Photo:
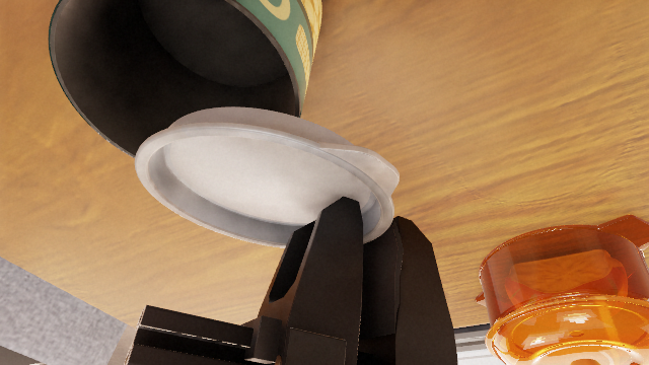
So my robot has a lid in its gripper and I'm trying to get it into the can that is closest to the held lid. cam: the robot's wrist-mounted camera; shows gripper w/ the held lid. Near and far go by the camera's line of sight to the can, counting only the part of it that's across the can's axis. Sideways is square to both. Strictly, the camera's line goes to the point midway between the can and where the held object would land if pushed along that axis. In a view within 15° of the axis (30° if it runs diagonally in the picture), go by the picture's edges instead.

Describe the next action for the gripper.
Swing the lid's rear end 3 degrees to the left and 14 degrees toward the viewer, pivoting on its leading end. Shift the lid 30.1 mm to the left and 5.2 mm toward the viewer. Then slide it straight in.

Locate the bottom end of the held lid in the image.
(272, 176)

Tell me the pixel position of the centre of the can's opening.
(178, 95)

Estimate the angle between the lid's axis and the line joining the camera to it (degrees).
62 degrees

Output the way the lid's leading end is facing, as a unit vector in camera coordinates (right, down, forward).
[0.15, -0.87, 0.47]

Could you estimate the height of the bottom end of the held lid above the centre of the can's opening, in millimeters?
10.3 mm

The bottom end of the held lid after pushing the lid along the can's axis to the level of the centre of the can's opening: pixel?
(278, 150)
